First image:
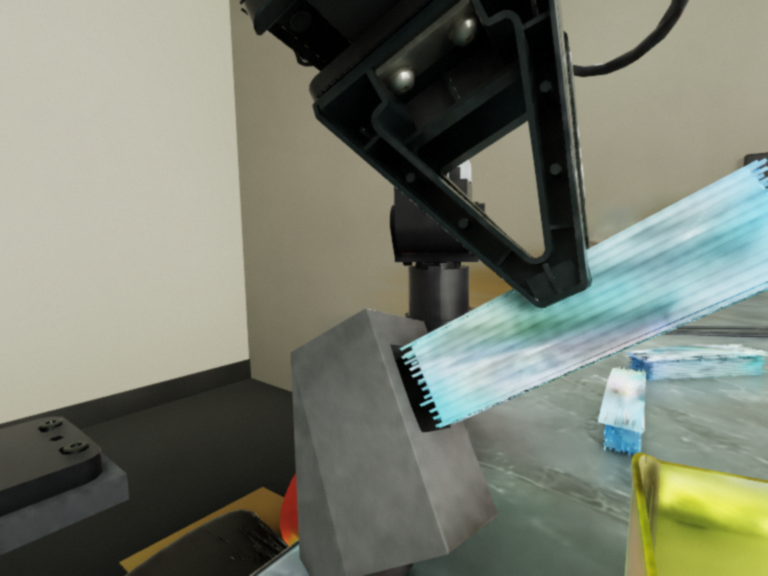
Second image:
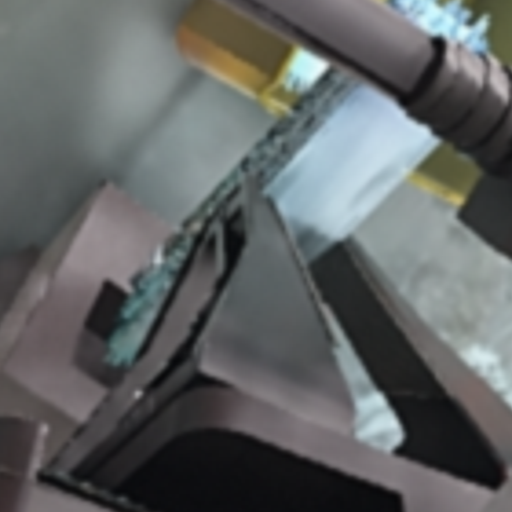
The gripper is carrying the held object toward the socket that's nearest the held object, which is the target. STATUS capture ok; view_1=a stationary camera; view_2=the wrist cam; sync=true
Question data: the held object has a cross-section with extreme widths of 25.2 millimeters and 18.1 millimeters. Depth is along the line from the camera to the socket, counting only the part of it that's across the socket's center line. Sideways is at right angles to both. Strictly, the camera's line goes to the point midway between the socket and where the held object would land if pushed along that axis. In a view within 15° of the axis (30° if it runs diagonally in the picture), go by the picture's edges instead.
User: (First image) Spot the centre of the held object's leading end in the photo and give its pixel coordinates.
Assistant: [426, 387]
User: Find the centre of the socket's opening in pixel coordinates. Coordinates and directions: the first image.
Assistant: [421, 386]
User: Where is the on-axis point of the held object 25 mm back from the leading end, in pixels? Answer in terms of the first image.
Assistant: [497, 353]
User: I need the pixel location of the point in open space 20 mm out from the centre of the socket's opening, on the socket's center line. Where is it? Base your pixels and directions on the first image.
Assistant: [475, 361]
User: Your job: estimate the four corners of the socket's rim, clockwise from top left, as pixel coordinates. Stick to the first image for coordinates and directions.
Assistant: [389, 344], [421, 348], [451, 427], [420, 434]
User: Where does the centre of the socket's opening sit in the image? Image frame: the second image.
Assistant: [126, 344]
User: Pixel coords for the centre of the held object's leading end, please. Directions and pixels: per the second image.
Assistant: [147, 340]
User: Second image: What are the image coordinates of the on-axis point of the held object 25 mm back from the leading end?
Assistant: [210, 276]
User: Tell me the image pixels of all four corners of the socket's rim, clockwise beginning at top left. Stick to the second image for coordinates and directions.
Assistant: [105, 277], [182, 328], [149, 416], [64, 360]
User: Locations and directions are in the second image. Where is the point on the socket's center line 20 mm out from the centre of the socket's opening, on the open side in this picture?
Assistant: [177, 294]
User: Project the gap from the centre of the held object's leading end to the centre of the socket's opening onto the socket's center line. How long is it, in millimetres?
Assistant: 3.0 mm
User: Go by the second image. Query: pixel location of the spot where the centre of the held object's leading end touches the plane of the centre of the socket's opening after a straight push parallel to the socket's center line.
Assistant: [139, 347]
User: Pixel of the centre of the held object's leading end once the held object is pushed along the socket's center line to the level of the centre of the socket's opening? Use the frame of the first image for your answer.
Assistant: [418, 391]
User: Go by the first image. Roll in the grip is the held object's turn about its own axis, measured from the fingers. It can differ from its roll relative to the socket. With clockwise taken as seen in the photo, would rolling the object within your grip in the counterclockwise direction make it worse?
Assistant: No
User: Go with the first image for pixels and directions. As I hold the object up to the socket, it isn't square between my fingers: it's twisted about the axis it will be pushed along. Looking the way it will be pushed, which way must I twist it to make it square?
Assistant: Counterclockwise
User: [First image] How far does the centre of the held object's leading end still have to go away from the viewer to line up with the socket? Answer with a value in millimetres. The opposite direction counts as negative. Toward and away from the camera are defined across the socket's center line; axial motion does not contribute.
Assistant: 3.2
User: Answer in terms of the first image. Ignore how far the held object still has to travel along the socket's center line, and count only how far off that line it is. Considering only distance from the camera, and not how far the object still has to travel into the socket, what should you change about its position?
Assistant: Move it farther from the camera
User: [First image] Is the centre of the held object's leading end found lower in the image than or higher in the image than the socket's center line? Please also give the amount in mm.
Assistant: 0.9 mm lower
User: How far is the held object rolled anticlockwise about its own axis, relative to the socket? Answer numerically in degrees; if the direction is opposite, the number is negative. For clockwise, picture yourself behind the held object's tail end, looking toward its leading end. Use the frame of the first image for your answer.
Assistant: 2
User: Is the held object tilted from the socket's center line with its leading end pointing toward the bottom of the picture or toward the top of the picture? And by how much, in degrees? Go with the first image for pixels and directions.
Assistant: 1° down
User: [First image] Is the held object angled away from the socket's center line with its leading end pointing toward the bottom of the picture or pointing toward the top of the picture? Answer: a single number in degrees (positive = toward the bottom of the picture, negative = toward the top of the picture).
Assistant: 1
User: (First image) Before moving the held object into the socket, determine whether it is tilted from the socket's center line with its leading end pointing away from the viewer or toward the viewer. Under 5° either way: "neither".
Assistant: neither
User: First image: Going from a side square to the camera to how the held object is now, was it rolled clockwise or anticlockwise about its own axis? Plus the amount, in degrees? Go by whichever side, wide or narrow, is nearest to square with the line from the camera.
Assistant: 8° clockwise
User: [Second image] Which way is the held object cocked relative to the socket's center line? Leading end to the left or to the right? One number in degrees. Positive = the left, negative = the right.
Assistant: -1
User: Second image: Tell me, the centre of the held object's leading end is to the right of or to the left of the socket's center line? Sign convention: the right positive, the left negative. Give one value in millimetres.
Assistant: 2.5
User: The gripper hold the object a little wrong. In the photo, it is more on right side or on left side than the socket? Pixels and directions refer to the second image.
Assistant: Right side
